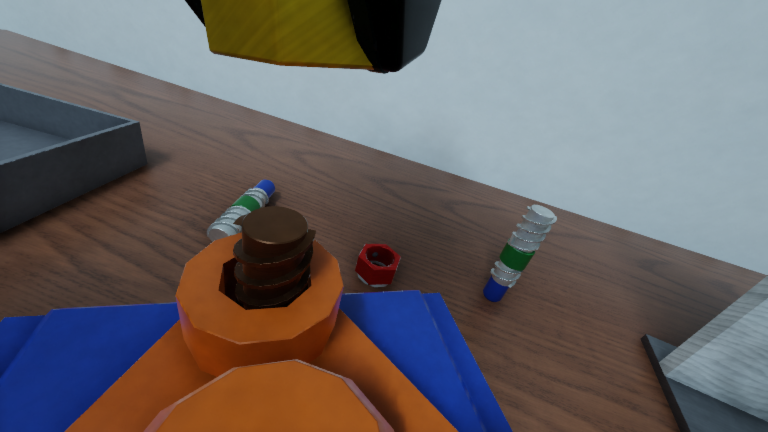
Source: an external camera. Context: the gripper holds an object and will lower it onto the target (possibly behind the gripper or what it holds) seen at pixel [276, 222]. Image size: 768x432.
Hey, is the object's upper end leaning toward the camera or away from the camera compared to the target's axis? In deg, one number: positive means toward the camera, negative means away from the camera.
-5
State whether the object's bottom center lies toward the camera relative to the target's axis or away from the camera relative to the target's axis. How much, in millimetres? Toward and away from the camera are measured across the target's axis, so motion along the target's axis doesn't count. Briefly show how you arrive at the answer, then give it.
Bottom at [307, 59], target at [276, 222]
Gap along the axis ≈ 38.9 mm
Pushed straight on, it lands at [293, 219]
Its miss has a component of 3.9 px away from the camera
Scale that way ≈ 2.27 px/mm
Offset = 3.9 / 2.27 = 1.7 mm
So: away, 1.7 mm
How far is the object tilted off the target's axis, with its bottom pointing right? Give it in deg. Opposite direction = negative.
8
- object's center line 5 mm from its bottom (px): [306, 29]
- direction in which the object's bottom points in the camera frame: [-0.09, 0.86, 0.50]
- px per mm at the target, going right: 4.2
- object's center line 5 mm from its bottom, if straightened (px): [310, 30]
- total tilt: 9°
